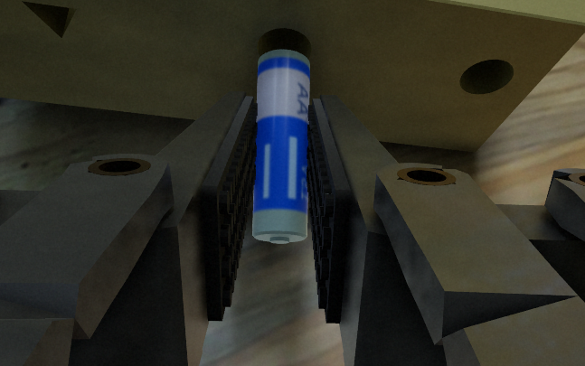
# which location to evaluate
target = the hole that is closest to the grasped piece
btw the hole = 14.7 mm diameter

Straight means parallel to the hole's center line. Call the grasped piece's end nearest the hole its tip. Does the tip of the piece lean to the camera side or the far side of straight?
It leans to the camera side, by 12°.

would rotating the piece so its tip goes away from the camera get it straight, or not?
yes

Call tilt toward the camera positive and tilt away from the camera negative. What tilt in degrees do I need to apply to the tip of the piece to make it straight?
-12°
